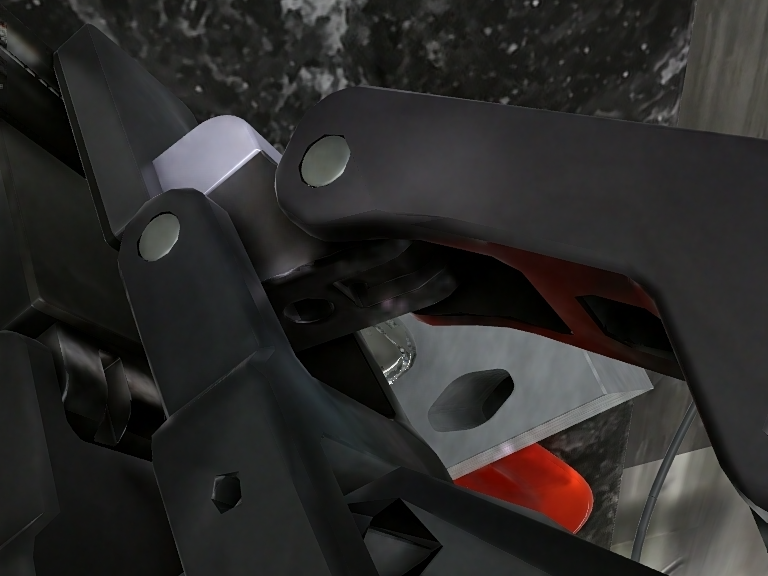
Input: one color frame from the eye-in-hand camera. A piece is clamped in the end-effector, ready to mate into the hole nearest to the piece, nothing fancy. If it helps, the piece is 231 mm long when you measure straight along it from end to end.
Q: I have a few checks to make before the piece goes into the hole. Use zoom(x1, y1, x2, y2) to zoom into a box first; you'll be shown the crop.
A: zoom(240, 220, 540, 520)
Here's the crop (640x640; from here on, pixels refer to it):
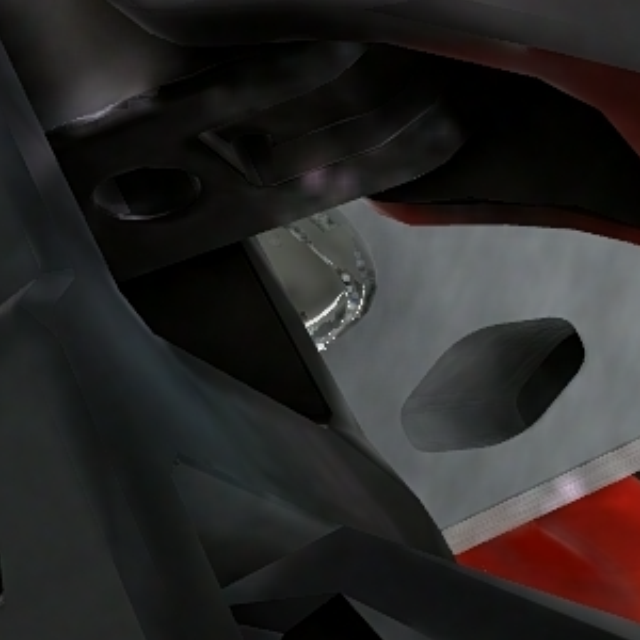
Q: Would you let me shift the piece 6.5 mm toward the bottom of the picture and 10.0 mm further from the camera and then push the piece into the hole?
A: No. That move goes the wrong way. Swing the piece's rear end 24° toward the bottom of the picture and 3° nearer to the camera, pivoting on its leading end. Move the piece 6.5 mm toward the bottom of the picture and 10.0 mm nearer to the camera. Then push it straight in.
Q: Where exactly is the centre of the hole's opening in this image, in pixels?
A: x=490, y=385
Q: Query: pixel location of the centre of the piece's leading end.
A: x=324, y=333
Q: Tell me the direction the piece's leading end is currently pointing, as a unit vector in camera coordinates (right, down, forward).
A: [0.51, 0.47, 0.72]
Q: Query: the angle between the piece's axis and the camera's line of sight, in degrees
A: 40°
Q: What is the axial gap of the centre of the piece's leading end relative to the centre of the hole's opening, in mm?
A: 18.0 mm
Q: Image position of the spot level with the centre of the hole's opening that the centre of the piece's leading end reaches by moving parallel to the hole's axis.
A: x=402, y=331
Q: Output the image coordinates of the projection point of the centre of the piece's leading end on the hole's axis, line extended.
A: x=417, y=393
